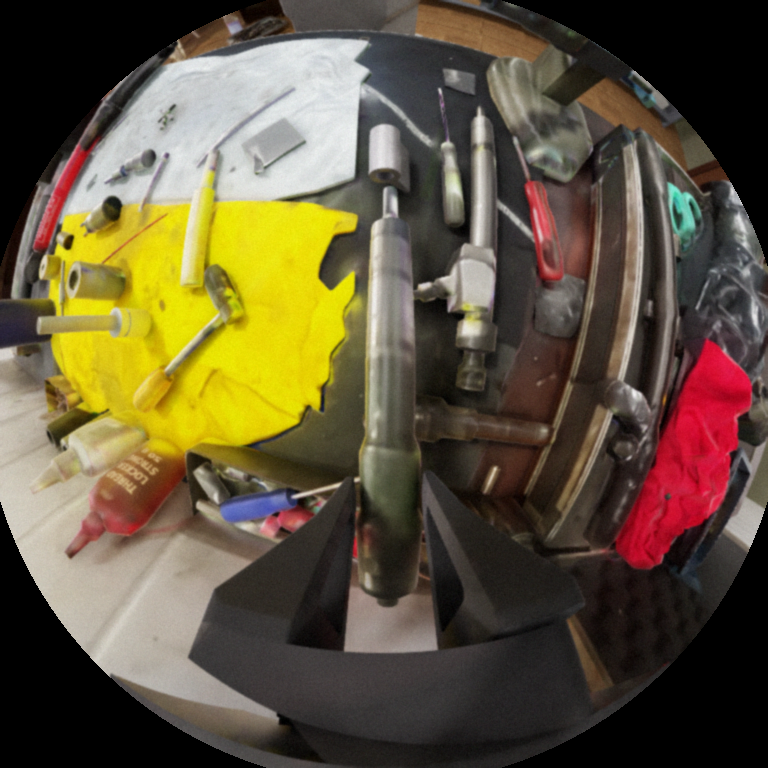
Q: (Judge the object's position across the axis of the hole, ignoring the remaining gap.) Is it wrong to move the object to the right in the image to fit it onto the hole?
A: Yes
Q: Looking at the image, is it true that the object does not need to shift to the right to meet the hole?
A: Yes
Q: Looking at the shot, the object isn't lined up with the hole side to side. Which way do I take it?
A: Left
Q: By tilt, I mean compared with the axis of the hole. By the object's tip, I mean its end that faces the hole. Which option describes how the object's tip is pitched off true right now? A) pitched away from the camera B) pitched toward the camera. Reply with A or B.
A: A
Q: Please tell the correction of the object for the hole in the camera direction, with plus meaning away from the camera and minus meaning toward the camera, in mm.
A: +13 mm
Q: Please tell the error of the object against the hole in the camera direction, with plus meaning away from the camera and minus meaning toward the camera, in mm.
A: -13 mm
